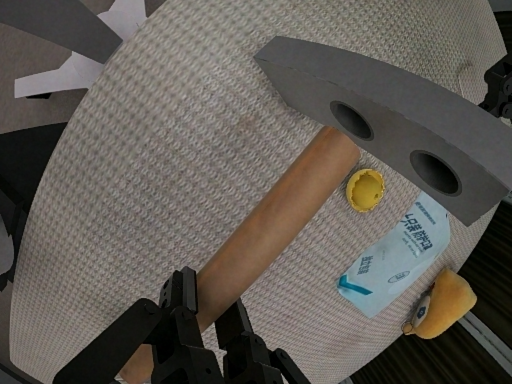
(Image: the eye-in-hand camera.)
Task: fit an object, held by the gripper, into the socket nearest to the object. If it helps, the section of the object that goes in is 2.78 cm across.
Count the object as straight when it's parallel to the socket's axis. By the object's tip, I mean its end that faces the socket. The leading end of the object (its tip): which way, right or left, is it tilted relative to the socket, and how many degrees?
Left, 2°
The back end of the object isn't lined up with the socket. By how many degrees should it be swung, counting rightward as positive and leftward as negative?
-2°
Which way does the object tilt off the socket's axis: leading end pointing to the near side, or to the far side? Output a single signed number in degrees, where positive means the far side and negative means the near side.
+2
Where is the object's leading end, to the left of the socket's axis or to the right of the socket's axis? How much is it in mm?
3 mm right
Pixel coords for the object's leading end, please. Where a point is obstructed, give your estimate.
(341,142)
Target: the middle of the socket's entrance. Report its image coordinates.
(351,121)
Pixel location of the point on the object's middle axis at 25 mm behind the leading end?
(314,175)
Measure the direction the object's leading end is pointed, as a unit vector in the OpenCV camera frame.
[0.64, -0.76, -0.06]
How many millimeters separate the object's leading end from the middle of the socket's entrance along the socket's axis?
15 mm
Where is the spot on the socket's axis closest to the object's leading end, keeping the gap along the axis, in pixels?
(336,139)
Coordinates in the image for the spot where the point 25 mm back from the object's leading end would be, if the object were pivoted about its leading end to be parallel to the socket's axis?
(313,174)
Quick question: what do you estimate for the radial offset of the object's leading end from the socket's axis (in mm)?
4
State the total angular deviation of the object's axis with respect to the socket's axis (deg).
3
